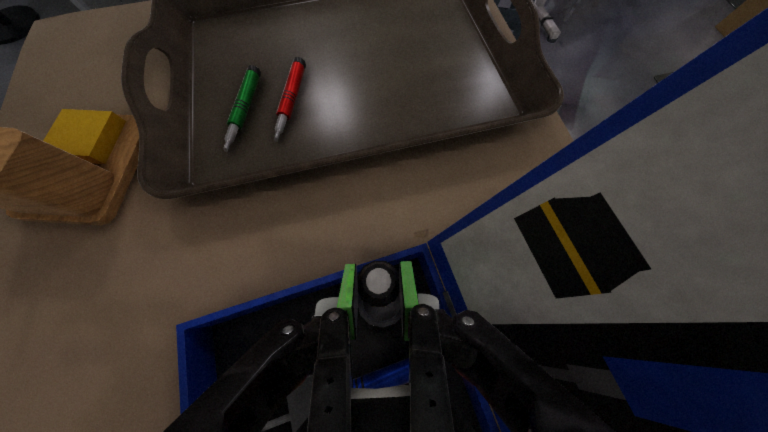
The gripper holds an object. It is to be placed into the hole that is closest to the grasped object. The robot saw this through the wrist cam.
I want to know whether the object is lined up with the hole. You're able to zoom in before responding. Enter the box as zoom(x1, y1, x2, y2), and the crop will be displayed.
zoom(320, 220, 450, 350)
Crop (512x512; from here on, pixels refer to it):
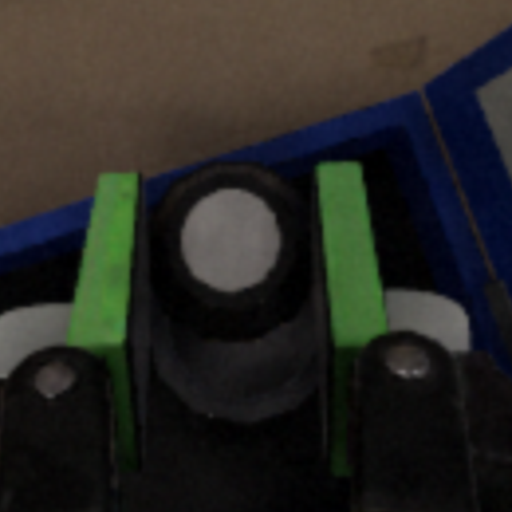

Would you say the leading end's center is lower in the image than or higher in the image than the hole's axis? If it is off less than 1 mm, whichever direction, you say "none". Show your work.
Leading end at [233, 258], hole at [243, 315]
Gap along the axis ≈ 26.1 mm
Pushed straight in, it lands at [237, 264]
Its miss has a component of 51.2 px toward the top of the picture
Scale that way ≈ 5.28 px/mm
Offset = 51.2 / 5.28 = 9.7 mm
Answer: higher

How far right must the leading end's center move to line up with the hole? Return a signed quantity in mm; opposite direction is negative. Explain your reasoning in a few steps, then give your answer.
Leading end at [233, 258], hole at [243, 315]
Gap along the axis ≈ 26.1 mm
Pushed straight in, it lands at [237, 264]
Its miss has a component of 6.8 px left
Scale that way ≈ 5.04 px/mm
Offset = 6.8 / 5.04 = 1.3 mm
Answer: 1.3
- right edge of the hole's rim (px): [324, 315]
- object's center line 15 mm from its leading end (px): [232, 247]
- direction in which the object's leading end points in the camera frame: [0.00, 0.38, 0.93]
